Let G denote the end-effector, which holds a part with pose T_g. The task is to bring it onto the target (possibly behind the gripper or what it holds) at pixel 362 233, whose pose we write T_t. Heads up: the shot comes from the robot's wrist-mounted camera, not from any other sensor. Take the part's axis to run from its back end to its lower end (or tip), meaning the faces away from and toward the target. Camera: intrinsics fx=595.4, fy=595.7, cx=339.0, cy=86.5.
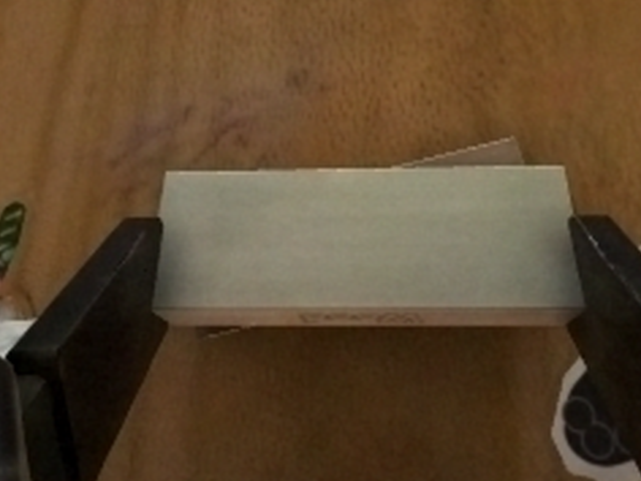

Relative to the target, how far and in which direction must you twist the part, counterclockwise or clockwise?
Twist it 14° counterclockwise.
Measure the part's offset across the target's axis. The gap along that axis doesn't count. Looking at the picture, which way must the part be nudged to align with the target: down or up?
Up
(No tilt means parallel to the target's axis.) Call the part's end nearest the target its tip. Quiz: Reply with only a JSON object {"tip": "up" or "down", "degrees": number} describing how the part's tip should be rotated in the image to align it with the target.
{"tip": "up", "degrees": 12}
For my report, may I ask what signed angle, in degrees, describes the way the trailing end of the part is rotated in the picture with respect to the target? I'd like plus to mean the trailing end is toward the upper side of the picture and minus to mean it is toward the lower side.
+12°
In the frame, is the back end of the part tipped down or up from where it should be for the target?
up
